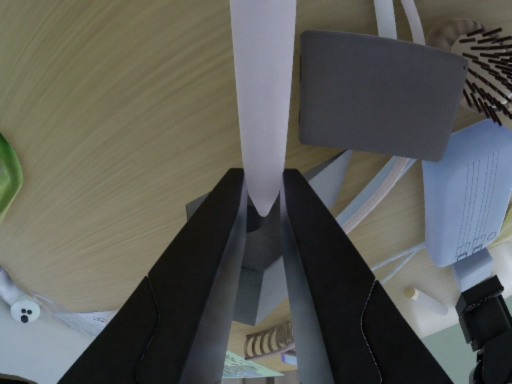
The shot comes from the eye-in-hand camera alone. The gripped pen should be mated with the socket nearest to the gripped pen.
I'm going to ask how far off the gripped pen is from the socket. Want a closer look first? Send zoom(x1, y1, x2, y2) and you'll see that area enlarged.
zoom(200, 90, 350, 240)
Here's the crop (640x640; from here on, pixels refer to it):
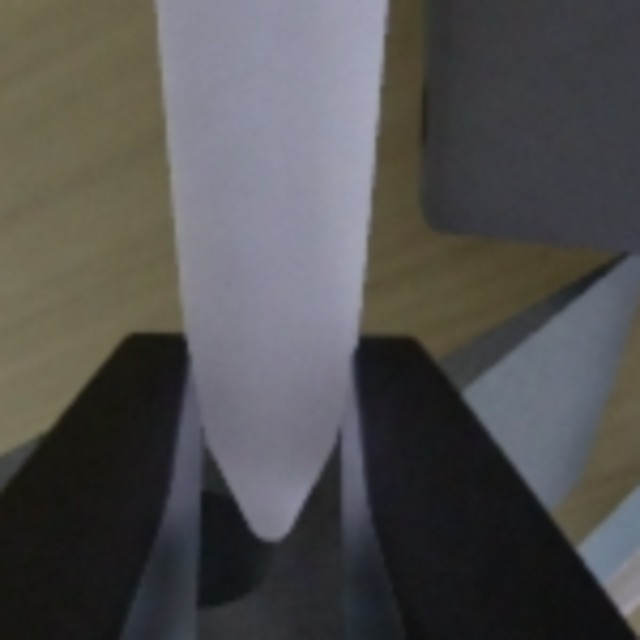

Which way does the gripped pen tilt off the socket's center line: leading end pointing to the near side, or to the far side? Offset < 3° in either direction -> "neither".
far side

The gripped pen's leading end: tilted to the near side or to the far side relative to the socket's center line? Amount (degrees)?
far side, 15°

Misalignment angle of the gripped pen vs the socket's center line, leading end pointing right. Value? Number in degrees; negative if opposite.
4

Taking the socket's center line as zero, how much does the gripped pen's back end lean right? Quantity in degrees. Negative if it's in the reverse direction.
-4

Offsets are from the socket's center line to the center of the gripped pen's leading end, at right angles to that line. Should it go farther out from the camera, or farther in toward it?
Farther in toward the camera, 0.8 mm.

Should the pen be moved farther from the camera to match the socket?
No
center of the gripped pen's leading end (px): (270, 522)
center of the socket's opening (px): (191, 546)
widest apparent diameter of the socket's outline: 166 px
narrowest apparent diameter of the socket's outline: 117 px
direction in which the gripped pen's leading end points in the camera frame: [0.02, 0.58, 0.81]
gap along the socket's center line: 2.3 mm
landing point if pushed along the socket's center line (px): (268, 544)
